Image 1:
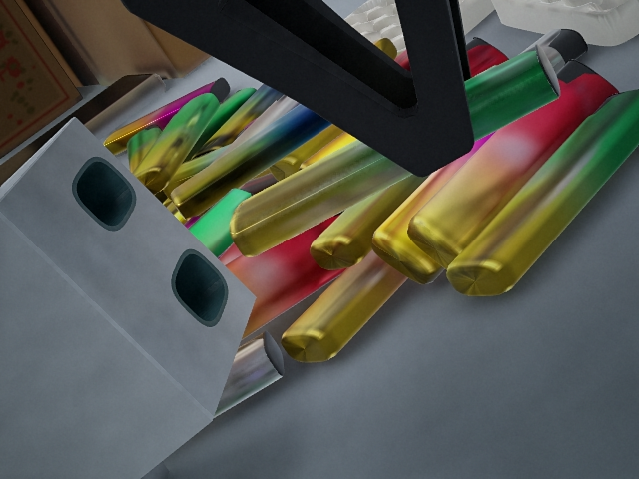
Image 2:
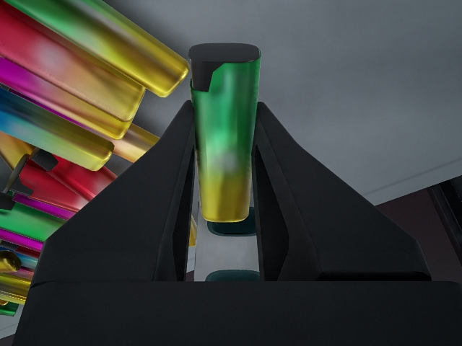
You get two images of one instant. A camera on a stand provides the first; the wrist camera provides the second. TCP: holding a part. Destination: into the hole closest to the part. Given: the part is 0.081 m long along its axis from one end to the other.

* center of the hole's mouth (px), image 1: (200, 287)
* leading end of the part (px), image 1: (240, 232)
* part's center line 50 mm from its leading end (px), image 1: (427, 133)
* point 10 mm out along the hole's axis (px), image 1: (230, 261)
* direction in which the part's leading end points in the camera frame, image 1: [-0.85, 0.44, 0.27]
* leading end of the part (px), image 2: (224, 214)
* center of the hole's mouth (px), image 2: (236, 221)
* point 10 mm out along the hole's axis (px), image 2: (237, 213)
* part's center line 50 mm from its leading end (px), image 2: (224, 131)
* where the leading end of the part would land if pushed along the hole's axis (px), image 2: (224, 225)
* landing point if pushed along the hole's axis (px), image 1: (197, 269)
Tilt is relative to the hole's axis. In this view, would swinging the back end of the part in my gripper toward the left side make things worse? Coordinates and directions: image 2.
Yes
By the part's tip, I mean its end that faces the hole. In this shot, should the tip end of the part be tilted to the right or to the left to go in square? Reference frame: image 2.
It should be tilted to the left.
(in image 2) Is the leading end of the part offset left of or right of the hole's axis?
left
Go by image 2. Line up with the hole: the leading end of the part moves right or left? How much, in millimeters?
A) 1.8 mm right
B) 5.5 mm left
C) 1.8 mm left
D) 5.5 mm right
D
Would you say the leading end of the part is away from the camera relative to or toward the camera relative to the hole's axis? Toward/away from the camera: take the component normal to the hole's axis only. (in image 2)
toward
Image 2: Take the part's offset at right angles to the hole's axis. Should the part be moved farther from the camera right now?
Yes
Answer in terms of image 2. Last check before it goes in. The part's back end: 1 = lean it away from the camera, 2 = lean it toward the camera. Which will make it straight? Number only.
2
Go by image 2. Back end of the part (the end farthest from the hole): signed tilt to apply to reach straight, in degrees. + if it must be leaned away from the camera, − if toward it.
-12.3°
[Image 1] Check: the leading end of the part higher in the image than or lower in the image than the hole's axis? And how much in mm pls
higher, 3.6 mm
